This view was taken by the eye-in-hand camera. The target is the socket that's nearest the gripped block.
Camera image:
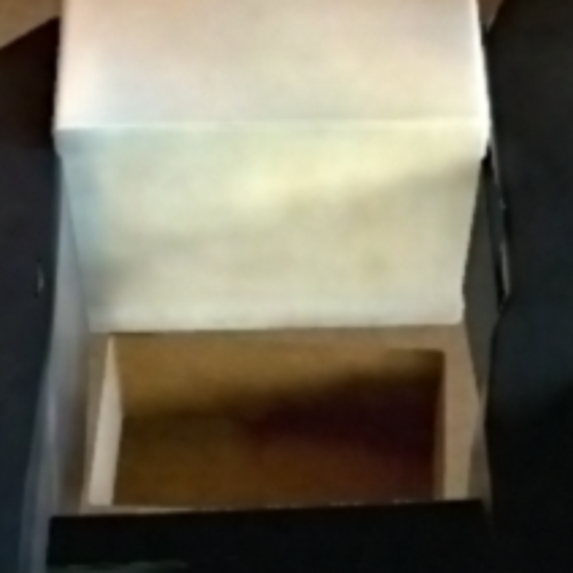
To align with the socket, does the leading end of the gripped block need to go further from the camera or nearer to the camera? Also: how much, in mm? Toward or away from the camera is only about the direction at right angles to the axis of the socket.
Nearer, 5.6 mm
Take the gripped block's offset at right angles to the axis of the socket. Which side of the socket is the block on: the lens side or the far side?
the far side
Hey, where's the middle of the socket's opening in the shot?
(271, 424)
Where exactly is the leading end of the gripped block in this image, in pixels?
(272, 246)
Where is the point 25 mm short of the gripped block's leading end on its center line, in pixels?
(271, 72)
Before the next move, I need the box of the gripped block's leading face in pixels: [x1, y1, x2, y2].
[84, 164, 462, 335]
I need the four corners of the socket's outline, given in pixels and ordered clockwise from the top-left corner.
(110, 333), (445, 350), (444, 522), (87, 504)
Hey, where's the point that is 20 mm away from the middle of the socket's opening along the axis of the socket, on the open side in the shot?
(270, 321)
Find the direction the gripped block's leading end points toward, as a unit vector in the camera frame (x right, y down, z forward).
[-0.02, 0.67, 0.74]
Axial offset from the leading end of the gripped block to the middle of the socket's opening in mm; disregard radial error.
22.5 mm
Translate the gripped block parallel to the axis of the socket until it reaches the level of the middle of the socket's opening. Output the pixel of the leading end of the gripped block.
(274, 367)
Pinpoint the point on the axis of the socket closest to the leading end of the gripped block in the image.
(270, 307)
